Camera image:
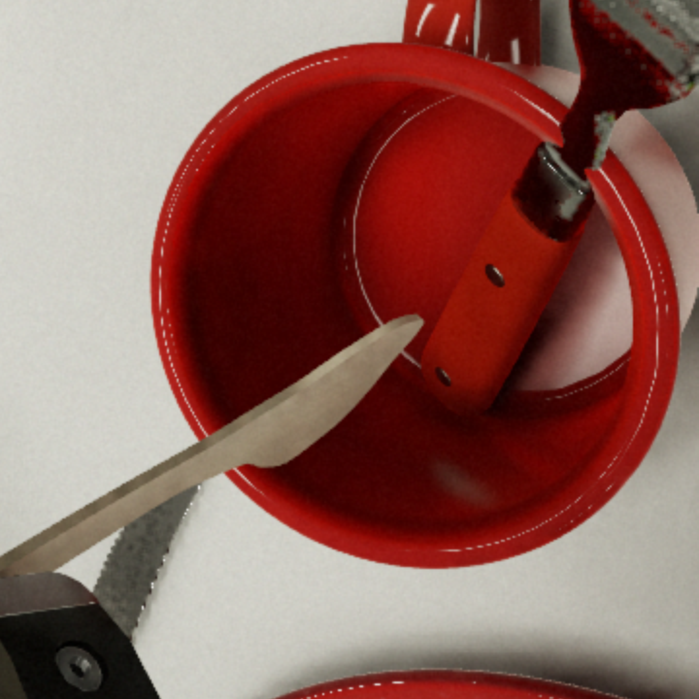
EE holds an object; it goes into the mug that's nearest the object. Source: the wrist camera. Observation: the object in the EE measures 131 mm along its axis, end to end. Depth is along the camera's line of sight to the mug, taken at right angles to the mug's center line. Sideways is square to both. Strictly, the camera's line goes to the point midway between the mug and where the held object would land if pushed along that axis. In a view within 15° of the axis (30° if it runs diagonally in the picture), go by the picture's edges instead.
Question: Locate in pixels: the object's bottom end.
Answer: [389, 359]

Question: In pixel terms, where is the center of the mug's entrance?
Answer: [381, 316]

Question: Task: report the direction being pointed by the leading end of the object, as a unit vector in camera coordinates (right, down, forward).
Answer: [0.62, -0.18, 0.76]

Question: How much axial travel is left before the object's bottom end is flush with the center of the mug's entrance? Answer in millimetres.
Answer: 3.2 mm

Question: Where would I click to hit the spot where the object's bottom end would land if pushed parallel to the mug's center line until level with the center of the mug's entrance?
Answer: [396, 355]

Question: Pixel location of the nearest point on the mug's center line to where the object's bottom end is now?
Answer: [374, 319]

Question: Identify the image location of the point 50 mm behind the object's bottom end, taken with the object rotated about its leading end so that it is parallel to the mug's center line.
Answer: [261, 440]

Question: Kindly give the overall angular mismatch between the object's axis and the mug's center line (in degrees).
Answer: 6 deg
